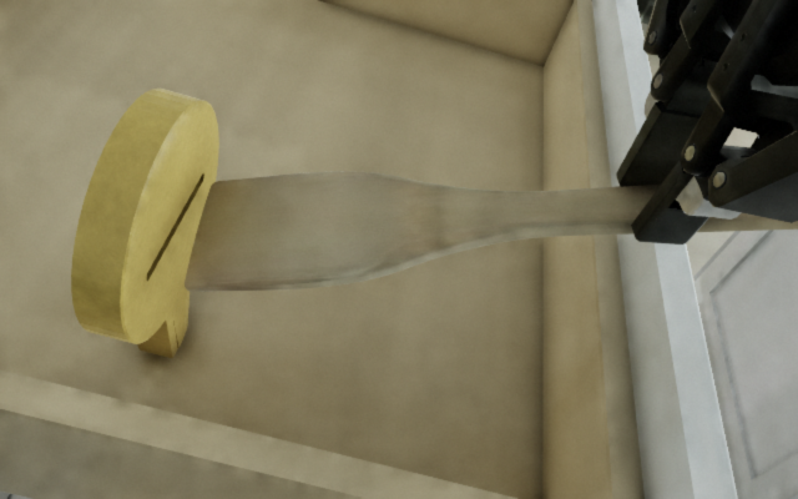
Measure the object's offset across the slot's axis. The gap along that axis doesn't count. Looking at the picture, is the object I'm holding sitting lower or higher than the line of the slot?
lower
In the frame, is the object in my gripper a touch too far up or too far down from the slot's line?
down
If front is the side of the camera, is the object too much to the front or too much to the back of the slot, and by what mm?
Too much to the front, 5 mm.
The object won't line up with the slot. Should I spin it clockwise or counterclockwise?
Spin it 2° clockwise.
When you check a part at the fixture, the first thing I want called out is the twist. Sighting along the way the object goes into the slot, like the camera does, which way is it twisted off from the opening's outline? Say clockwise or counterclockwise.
counterclockwise
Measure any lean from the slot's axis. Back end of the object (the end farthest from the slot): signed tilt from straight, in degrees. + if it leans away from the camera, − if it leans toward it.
-8°
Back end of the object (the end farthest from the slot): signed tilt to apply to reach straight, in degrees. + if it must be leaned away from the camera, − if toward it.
8°
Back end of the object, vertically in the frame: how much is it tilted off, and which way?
18°, up
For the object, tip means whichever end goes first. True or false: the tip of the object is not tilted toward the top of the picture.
True
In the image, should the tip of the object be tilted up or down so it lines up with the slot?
up
